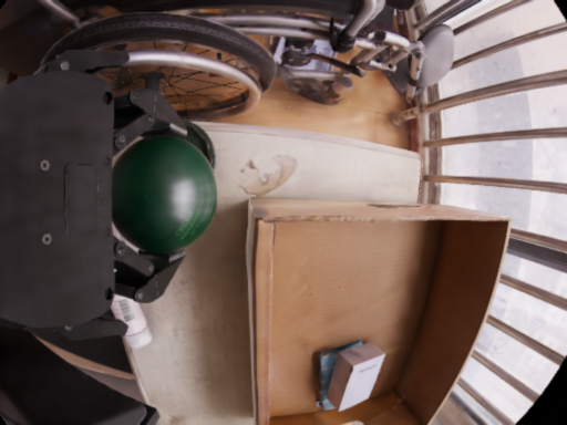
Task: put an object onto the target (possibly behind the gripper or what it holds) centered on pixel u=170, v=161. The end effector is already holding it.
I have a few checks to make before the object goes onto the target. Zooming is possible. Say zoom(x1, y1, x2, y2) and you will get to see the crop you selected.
zoom(10, 50, 280, 320)
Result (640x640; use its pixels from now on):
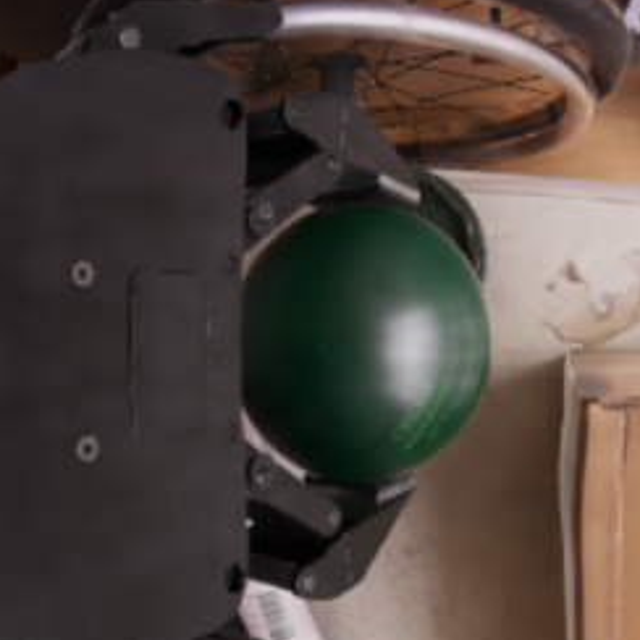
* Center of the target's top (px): [381, 265]
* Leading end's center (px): [357, 343]
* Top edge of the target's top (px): [387, 168]
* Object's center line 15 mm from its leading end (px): [340, 345]
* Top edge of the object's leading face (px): [362, 204]
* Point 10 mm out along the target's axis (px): [373, 264]
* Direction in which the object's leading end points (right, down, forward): [-0.22, -0.10, 0.97]

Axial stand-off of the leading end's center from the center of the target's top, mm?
Unclear from this far: about 38 to 60 mm. A closer look would settle it.
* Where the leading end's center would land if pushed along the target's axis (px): [399, 332]
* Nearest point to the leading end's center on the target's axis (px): [334, 256]

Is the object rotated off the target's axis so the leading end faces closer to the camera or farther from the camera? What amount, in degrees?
2.1° farther

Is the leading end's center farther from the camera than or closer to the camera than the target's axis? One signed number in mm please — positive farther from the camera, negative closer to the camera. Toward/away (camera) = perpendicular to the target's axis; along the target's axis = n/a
-7.2

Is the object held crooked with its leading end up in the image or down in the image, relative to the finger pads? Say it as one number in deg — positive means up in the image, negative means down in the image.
-0.5
